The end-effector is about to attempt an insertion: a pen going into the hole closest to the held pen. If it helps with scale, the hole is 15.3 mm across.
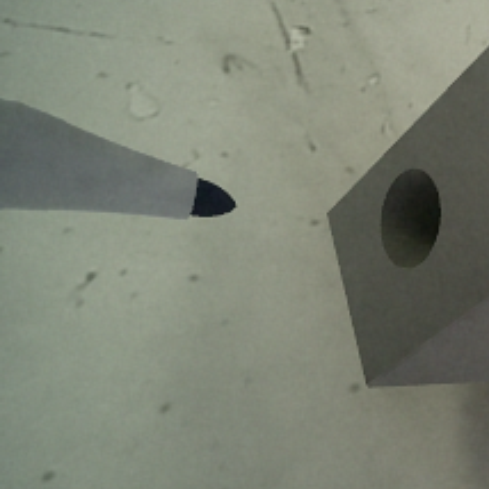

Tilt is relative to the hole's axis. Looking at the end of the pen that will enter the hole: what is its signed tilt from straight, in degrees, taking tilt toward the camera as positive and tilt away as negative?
15.2°
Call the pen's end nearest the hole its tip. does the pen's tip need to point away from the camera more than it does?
yes
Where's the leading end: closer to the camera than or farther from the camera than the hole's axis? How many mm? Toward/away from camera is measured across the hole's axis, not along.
Closer, 2.0 mm
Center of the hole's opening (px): (409, 218)
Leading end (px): (237, 206)
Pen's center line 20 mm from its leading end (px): (40, 162)
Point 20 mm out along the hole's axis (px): (283, 199)
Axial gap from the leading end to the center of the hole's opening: 26.7 mm
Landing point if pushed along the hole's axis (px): (415, 230)
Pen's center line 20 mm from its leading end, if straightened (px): (43, 179)
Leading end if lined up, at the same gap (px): (231, 192)
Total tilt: 16.0°
